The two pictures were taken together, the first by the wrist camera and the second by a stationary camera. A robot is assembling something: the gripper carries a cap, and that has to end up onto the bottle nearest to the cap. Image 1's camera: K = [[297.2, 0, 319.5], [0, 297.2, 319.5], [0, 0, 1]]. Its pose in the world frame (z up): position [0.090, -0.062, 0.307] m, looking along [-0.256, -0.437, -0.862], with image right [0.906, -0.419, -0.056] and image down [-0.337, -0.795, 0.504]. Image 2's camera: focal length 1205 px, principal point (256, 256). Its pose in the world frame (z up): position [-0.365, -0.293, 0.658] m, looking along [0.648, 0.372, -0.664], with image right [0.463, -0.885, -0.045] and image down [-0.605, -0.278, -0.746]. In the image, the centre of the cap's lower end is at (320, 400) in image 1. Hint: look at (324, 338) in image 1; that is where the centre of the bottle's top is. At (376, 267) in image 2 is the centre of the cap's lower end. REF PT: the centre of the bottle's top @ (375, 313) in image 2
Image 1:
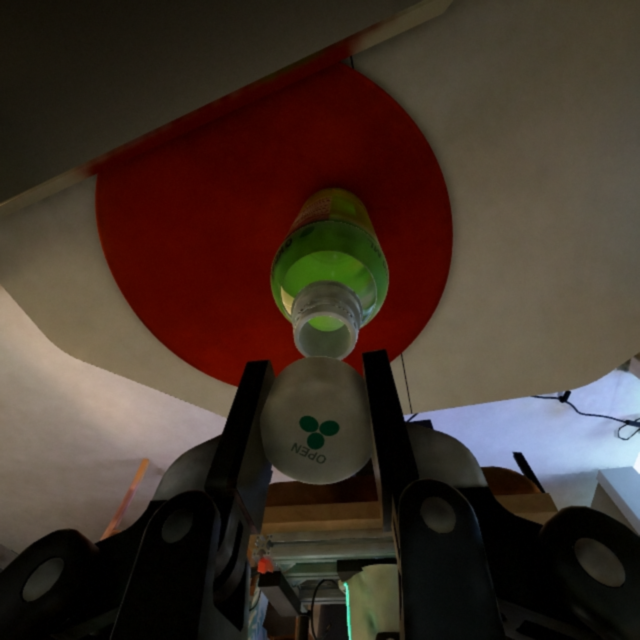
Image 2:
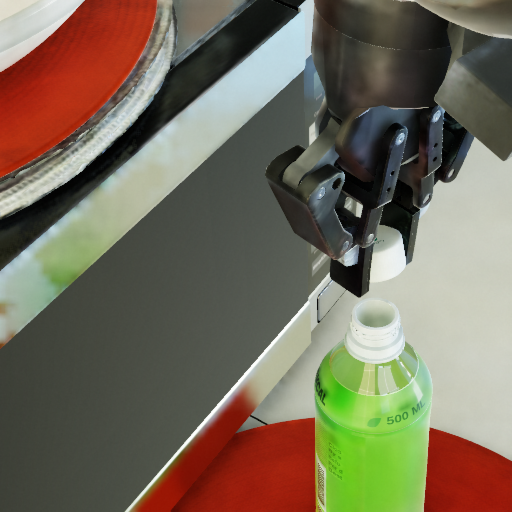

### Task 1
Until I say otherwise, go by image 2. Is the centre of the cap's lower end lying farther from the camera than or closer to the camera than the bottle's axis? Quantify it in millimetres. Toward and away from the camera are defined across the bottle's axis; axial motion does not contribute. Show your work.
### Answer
Image 2: leading end at (376, 267), bottle at (375, 313)
Image 1: leading end at (320, 400), bottle at (324, 338)
Let g be the gap along the axis, d the offset away from image 2's camera, and s the offset to the right in image 2
s ≈ 0.1 mm
In image 2 it looks 23.3 mm out along the axis: 0.71 g + 0.7 d = 23.3
In image 1 it looks 18.6 mm out along the axis: 0.56 g - 0.64 d + 0.53 s = 18.6
Solving: g = 33.0 mm, d = -0.1 mm
=> closer, 0.1 mm

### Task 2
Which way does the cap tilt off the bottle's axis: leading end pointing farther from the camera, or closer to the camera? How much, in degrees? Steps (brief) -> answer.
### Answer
If it were straight, the cap would be seen about 48° from end-on
It's seen about 59° from end-on
Its tail end leans 59 - 48 = 11° farther from the camera, so its leading end points closer to the camera
=> closer, 11°

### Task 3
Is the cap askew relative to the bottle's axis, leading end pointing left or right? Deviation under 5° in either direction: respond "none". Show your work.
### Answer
Leading end at (376, 267)
10 mm back along its center line: (374, 251)
If it were straight, that would be at (377, 253)
The difference has a component of 3.2 px left
At about 1.99 px/mm, that's 3.2 / 1.99 = 1.6 mm
Its tail end leans asin(1.6 / 10) = 9° that way, so its leading end points right
=> right
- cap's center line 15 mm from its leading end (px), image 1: (317, 432)
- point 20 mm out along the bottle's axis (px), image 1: (322, 371)
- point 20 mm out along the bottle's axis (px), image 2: (376, 285)
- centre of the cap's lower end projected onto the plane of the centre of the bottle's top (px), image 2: (375, 313)
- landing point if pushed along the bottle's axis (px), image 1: (324, 339)
